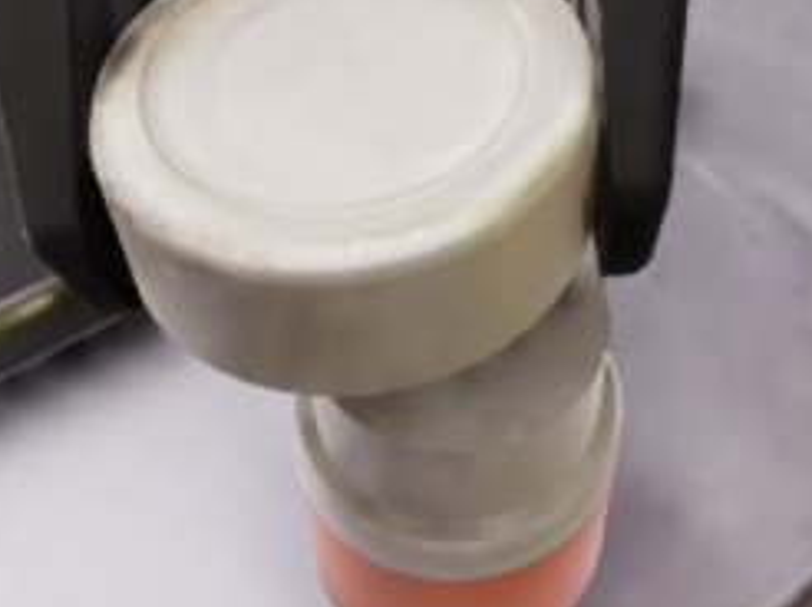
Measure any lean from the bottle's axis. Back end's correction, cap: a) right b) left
a

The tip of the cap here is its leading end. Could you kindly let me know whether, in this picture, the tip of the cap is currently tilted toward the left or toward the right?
The tip is tilted toward the right.

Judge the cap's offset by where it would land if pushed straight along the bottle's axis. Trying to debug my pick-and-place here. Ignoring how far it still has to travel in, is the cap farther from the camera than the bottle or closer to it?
Closer

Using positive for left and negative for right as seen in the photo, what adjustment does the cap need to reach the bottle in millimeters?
-6.6 mm
